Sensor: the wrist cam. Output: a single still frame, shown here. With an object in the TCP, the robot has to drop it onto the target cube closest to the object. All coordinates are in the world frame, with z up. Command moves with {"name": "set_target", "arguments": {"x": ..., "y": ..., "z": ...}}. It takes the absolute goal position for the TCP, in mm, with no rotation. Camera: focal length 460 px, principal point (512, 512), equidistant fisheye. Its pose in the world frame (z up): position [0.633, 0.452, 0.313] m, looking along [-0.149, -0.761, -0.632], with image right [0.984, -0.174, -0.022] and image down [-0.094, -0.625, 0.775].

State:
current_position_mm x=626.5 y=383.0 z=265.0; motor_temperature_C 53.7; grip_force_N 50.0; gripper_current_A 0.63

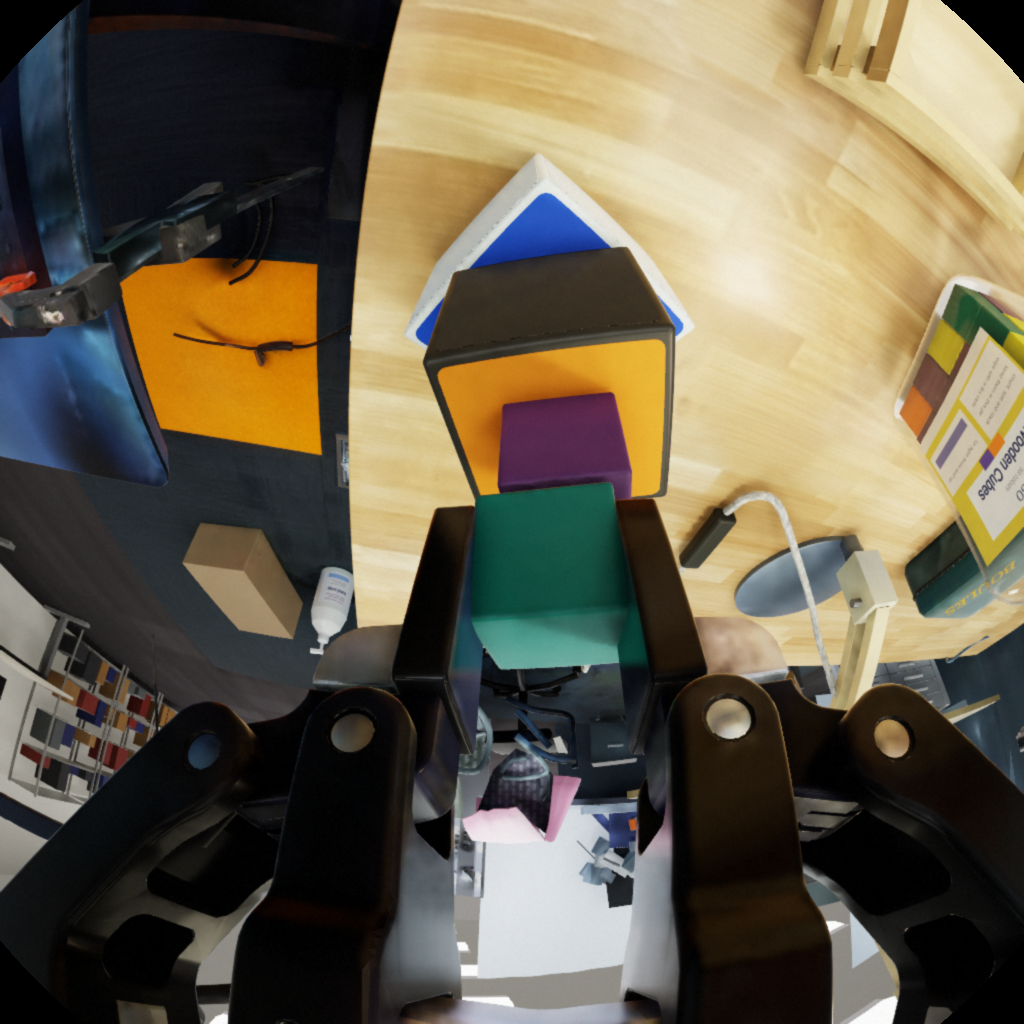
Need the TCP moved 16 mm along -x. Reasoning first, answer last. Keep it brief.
Now at x=626.5 y=383.0 z=265.0
Move by x=-16.0 y=0.0 z=0.0
x: 626.5 - 16.0 = 610.5
y: 383.0 + 0.0 = 383.0
z: 265.0 + 0.0 = 265.0
Answer: {"name": "set_target", "arguments": {"x": 610.5, "y": 383.0, "z": 265.0}}
